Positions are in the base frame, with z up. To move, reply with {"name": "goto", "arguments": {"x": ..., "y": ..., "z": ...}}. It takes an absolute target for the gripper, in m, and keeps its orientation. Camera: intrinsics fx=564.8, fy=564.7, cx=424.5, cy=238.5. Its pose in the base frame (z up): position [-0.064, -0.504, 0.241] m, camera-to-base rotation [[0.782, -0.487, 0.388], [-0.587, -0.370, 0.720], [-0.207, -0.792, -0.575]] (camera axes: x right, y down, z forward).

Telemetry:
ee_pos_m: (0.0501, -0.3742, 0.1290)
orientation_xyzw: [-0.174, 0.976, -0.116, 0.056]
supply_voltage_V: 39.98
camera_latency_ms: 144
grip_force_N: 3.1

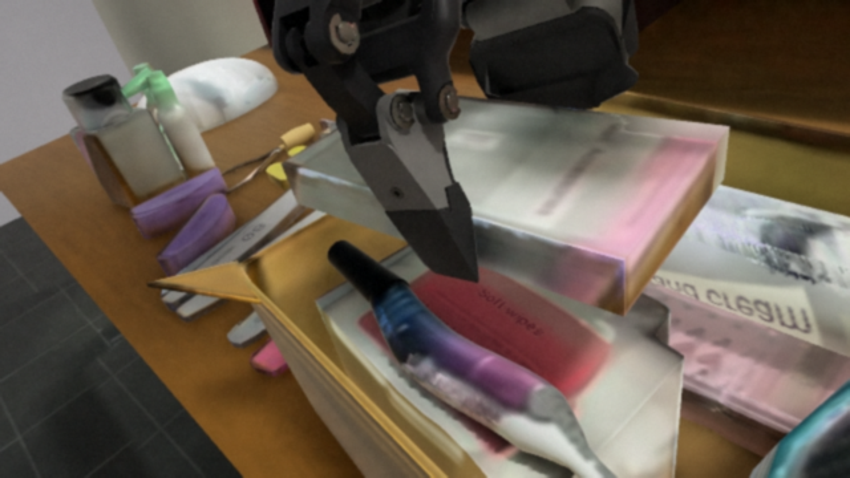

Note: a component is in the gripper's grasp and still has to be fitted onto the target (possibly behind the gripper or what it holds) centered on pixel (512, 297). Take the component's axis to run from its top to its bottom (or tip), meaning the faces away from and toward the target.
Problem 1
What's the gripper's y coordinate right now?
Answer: -0.3742

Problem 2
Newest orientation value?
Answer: [-0.174, 0.976, -0.116, 0.056]

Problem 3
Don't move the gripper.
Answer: {"name": "goto", "arguments": {"x": 0.0501, "y": -0.3742, "z": 0.1290}}
